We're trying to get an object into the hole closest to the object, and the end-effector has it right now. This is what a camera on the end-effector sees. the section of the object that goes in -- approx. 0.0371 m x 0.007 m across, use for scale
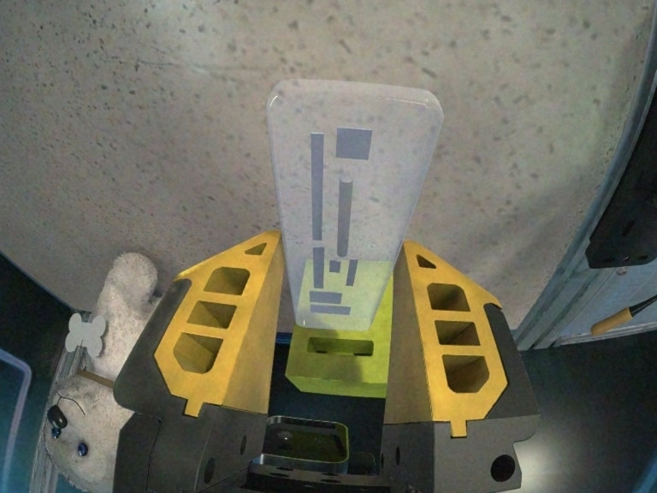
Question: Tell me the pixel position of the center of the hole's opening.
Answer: (340,346)
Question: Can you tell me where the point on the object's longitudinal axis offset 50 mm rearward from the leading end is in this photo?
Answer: (338,275)
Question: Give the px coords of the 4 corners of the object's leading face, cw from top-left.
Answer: (300,315), (366,319), (366,332), (299,327)
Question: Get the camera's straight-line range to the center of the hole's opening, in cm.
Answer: 20.0 cm
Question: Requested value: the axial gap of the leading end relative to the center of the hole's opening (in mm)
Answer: 36.7 mm
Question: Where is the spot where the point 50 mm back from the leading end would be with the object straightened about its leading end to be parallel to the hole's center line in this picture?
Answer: (318,272)
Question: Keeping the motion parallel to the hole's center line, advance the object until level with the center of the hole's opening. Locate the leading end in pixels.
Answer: (339,347)
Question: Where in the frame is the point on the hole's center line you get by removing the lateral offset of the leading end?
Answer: (333,323)
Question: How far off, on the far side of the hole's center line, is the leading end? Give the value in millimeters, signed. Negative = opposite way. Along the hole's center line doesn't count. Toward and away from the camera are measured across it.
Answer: -0.2
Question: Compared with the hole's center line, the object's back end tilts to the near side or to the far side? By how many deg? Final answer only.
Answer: near side, 4°
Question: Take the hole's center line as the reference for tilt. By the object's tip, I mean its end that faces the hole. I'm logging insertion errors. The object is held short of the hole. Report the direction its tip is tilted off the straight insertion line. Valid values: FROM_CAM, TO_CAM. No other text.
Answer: FROM_CAM
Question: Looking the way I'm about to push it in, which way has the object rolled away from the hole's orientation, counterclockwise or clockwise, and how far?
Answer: Counterclockwise, 3°.
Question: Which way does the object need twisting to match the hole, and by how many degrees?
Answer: Clockwise, 3°
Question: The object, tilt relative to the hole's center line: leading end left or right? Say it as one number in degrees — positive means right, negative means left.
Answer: -8
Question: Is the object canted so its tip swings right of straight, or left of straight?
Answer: Left
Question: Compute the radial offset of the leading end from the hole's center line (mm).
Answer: 0.4 mm
